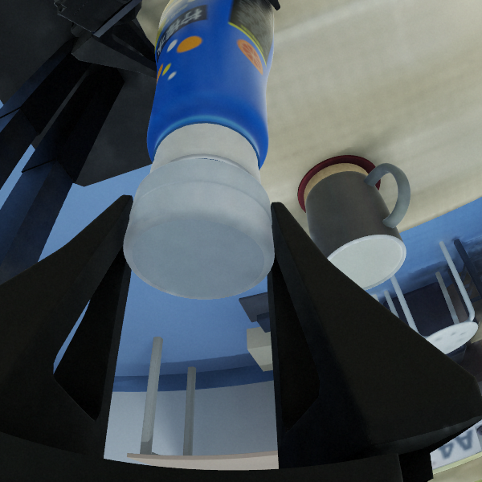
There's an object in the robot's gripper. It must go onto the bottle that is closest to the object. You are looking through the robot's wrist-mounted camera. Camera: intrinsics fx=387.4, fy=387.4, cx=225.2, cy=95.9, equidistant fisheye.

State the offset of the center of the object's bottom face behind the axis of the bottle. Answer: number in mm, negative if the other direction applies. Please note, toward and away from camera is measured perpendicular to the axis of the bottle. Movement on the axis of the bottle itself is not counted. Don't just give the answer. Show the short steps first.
Leading end at (202, 210), bottle at (203, 198)
Gap along the axis ≈ 2.7 mm
Pushed straight on, it lands at (202, 204)
Its miss has a component of 6.3 px away from the viewer
Scale that way ≈ 2.36 px/mm
Offset = 6.3 / 2.36 = 2.7 mm
Answer: 2.7
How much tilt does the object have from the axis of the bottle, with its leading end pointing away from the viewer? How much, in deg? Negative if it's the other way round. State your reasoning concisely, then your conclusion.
If it were straight, the object would be seen about 45° from end-on
It's seen about 46° from end-on
Its tail end leans 46 - 45 = 1° away from the viewer, so its leading end points toward the viewer
Answer: -1
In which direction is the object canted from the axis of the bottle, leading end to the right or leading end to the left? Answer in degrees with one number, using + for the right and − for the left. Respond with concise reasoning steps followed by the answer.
Leading end at (202, 210)
20 mm back along its center line: (197, 263)
If it were straight, that would be at (198, 262)
The difference has a component of 0.8 px to the left
At about 3.8 px/mm, that's 0.8 / 3.8 = 0.2 mm
Its tail end leans asin(0.2 / 20) = 1° that way, so its leading end points to the right
Answer: 1
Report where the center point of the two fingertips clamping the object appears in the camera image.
(201, 214)
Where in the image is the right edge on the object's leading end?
(269, 214)
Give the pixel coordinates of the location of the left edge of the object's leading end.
(134, 204)
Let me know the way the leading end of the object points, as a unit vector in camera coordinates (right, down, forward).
[0.01, -0.48, 0.88]
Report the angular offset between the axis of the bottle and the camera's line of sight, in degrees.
43
